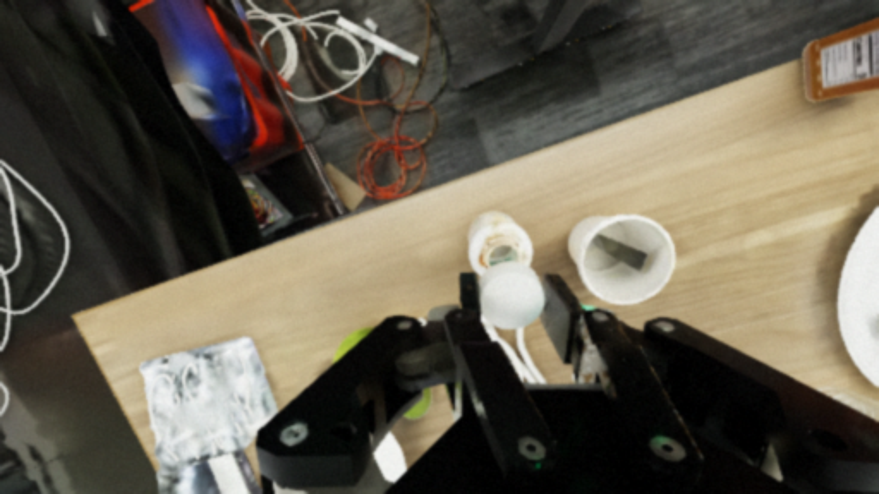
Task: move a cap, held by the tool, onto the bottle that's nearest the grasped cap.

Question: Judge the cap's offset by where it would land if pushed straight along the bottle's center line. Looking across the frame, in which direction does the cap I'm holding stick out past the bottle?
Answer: To the left.
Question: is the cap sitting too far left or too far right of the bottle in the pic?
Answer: too far left
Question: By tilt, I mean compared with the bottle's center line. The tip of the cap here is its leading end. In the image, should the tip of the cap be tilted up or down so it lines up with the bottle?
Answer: down
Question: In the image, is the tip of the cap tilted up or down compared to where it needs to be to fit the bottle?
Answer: up
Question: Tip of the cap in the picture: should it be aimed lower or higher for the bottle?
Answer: lower
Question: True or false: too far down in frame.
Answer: False
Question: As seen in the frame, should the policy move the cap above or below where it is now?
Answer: Below
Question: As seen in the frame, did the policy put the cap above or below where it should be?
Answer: Above
